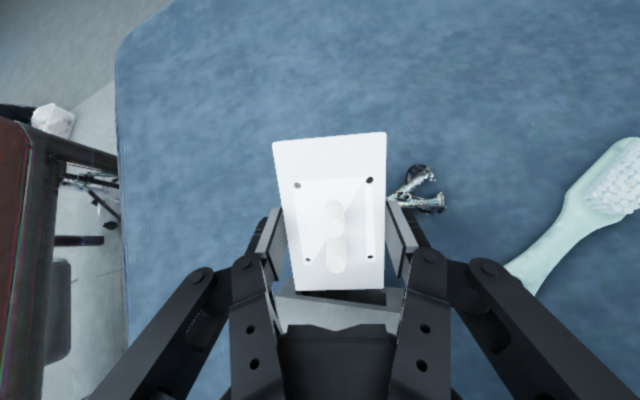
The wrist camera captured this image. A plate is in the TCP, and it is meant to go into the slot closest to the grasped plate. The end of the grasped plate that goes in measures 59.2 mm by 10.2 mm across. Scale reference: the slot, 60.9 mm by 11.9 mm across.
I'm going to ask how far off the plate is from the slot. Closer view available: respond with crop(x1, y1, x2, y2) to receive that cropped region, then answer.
crop(220, 60, 510, 350)
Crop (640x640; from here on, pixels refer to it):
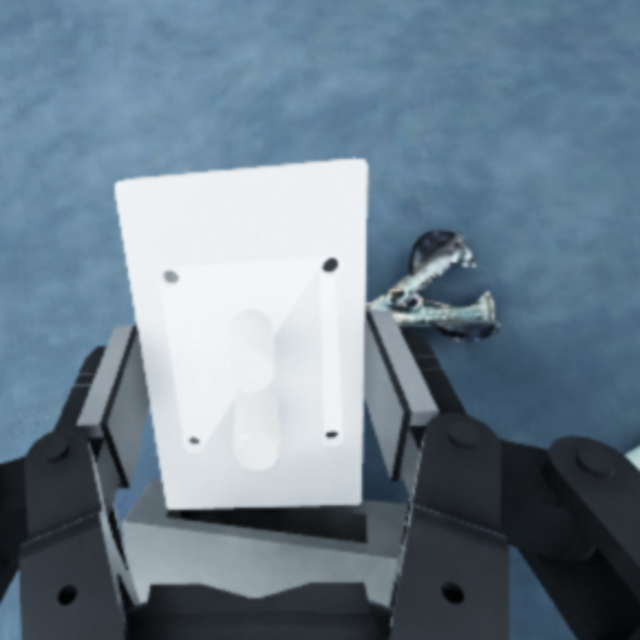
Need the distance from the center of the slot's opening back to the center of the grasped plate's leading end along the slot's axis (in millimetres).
4.3
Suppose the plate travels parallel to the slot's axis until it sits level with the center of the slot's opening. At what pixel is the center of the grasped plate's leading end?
(262, 507)
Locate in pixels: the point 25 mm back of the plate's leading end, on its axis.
(257, 428)
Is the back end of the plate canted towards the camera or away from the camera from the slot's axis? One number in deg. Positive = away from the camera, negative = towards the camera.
-6
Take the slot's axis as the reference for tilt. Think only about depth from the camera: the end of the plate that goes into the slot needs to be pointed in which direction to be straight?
Toward the camera
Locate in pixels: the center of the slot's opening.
(263, 515)
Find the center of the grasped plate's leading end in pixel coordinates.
(262, 495)
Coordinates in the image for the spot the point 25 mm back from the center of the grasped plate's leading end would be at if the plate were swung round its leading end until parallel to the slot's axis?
(257, 423)
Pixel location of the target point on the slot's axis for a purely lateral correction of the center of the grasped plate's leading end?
(262, 503)
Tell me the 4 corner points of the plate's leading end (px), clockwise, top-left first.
(172, 487), (354, 481), (361, 505), (166, 510)
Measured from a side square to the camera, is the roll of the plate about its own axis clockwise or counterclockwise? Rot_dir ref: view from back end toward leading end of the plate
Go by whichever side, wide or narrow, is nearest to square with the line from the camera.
Clockwise
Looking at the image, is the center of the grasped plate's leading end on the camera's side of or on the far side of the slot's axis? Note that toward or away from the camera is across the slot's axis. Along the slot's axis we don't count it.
Far side
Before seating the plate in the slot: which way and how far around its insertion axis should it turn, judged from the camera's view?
clockwise 12°
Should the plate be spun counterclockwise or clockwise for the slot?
Clockwise
